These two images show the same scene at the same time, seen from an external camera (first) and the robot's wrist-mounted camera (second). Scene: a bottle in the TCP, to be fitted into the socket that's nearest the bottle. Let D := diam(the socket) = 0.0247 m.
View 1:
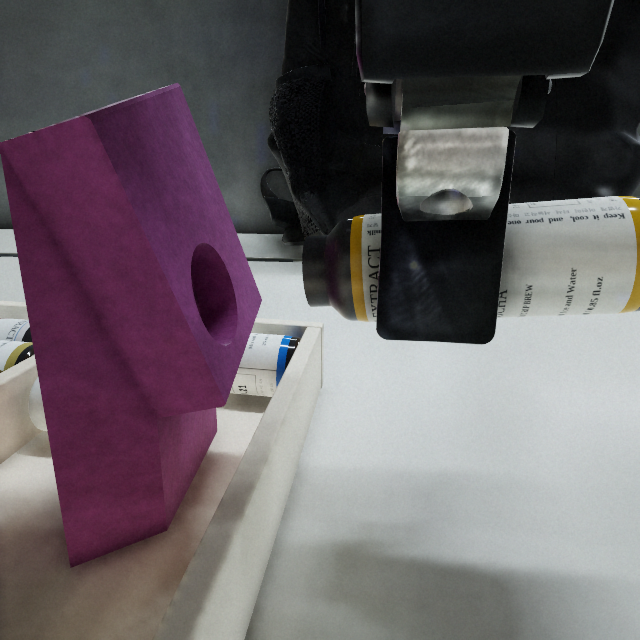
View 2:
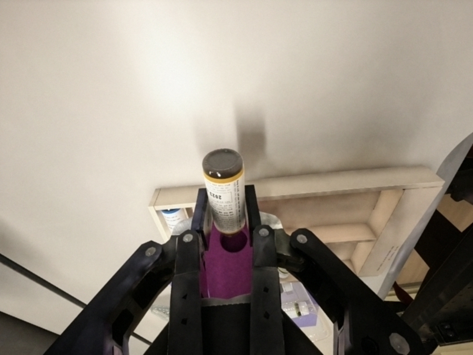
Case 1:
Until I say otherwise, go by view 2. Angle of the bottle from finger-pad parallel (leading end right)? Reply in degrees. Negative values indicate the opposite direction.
0
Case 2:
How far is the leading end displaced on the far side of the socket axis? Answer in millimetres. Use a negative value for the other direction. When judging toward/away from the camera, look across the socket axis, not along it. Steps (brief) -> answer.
View 2: leading end at [230, 228], socket at [233, 238]
View 1: leading end at [310, 271], socket at [216, 294]
Let g be the gap along the axis, d the offset away from view 2's camera, and s the offset to the right in view 2
s ≈ -0.1 mm
In view 2 it looks 8.0 mm out along the axis: 0.35 g + 0.94 d = 8.0
In view 1 it looks 21.5 mm out along the axis: 0.93 g + 0.14 d - 0.35 s = 21.5
Solving: g = 23.1 mm, d = -0.1 mm
=> -0.1
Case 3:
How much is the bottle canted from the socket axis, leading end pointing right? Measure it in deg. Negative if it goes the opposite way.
-4
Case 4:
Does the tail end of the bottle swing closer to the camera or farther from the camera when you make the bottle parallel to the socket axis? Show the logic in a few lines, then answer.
If it were straight, the bottle would be seen about 23° from end-on
It's seen about 32° from end-on
Its tail end leans 32 - 23 = 9° farther from the camera, so its leading end points closer to the camera
=> closer
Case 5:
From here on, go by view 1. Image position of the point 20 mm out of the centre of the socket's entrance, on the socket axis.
[296, 275]
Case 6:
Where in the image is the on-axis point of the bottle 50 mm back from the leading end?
[544, 258]
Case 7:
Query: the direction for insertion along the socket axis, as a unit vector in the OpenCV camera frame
[-0.96, 0.20, 0.20]
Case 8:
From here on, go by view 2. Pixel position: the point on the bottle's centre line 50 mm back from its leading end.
[225, 184]
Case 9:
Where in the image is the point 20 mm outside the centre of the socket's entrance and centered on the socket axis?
[231, 229]
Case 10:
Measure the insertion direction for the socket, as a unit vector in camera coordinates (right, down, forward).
[0.08, 0.59, 0.80]
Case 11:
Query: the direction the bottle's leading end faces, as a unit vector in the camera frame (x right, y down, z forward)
[0.05, 0.71, 0.70]
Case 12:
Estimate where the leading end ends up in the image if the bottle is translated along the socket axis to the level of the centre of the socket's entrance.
[233, 238]
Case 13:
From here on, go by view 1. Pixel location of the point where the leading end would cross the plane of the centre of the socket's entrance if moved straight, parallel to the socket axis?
[216, 293]
